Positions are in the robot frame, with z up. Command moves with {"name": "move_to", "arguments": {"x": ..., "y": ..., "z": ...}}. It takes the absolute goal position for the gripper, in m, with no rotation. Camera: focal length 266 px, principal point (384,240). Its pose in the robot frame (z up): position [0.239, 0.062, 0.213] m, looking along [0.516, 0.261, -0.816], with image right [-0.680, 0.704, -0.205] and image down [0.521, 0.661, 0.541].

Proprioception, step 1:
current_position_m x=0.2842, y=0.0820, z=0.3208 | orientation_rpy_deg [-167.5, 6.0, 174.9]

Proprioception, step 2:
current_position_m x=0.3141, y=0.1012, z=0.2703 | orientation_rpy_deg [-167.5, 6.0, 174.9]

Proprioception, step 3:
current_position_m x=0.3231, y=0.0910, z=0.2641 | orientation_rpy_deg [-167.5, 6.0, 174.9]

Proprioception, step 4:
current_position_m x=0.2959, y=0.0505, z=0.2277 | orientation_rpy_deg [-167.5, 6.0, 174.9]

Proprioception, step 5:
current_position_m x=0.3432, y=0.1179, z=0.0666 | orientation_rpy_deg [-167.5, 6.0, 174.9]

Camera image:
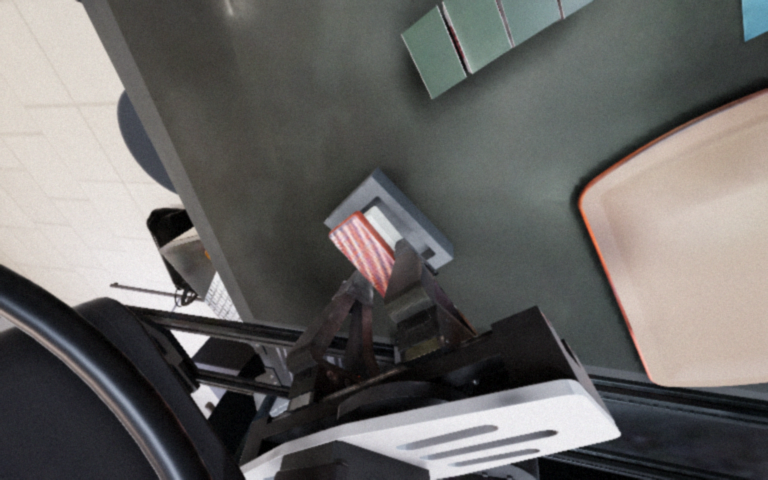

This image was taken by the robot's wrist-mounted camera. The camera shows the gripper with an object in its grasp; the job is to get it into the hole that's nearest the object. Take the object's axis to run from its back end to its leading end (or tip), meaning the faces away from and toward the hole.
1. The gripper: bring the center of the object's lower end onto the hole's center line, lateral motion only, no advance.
{"name": "move_to", "arguments": {"x": 0.3506, "y": 0.1213, "z": 0.0666}}

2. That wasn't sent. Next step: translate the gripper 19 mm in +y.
{"name": "move_to", "arguments": {"x": 0.3432, "y": 0.1369, "z": 0.0666}}
